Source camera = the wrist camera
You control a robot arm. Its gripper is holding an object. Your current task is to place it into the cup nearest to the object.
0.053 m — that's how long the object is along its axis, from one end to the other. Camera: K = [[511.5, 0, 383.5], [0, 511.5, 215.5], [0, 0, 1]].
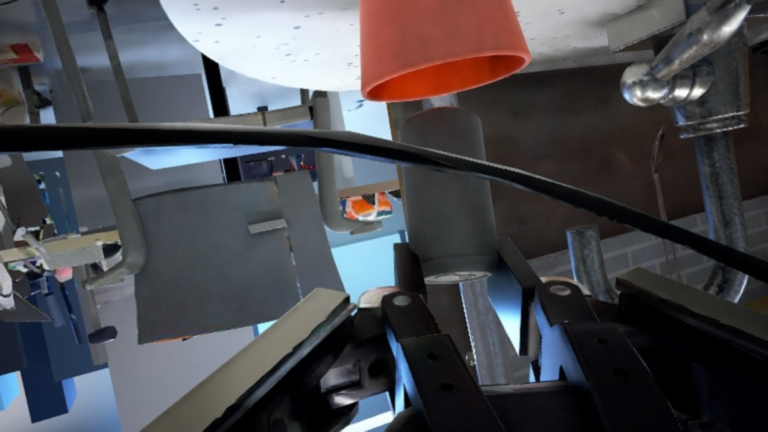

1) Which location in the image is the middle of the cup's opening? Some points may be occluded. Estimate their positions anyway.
(444,81)

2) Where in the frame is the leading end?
(438,123)

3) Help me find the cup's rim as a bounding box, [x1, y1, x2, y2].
[367, 55, 525, 101]

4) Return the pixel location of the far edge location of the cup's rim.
(446,94)

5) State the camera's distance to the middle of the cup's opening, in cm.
18.1 cm

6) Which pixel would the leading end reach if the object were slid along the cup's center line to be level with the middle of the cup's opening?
(431,83)

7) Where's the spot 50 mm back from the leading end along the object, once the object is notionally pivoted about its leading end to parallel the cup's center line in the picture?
(464,266)

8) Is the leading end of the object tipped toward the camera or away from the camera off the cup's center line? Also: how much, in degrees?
away, 20 degrees

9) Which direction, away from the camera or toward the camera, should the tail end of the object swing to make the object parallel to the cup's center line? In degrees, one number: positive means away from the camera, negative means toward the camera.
20

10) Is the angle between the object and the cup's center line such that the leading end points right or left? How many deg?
right, 3 degrees

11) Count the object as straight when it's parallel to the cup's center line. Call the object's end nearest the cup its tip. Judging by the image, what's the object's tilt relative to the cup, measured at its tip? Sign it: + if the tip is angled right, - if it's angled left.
3°
